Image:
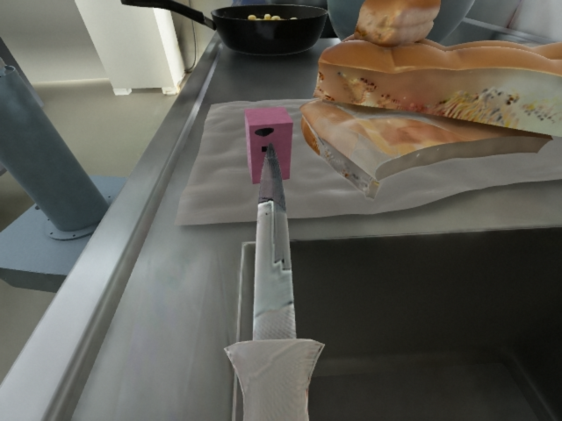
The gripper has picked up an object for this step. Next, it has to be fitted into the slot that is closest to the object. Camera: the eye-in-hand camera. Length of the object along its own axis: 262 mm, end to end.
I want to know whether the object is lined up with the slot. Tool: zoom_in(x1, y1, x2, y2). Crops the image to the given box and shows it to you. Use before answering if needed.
zoom_in(220, 100, 320, 200)
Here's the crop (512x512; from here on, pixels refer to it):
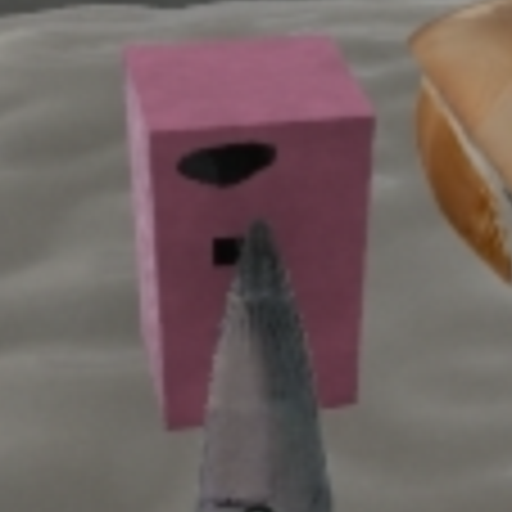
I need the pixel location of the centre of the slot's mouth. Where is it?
(227, 165)
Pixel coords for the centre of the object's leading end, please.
(259, 222)
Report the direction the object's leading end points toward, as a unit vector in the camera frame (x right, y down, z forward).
[-0.04, -0.78, 0.63]
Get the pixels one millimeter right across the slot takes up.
6.3
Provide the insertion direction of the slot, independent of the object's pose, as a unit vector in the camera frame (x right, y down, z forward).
[-0.22, -0.68, 0.70]
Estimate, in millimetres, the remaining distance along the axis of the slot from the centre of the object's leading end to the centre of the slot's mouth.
18.5 mm
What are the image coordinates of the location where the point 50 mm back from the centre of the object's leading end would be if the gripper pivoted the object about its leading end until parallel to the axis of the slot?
(338, 421)
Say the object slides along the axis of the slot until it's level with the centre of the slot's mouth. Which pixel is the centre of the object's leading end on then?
(237, 165)
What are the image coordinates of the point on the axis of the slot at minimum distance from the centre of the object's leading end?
(249, 222)
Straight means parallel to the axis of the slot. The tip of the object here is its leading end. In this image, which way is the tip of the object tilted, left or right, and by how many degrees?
Right, 12 degrees
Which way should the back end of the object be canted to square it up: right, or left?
It should be canted right.
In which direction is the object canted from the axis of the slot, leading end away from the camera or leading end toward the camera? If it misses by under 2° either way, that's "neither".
toward
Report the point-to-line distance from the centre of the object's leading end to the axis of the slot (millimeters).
1.6 mm
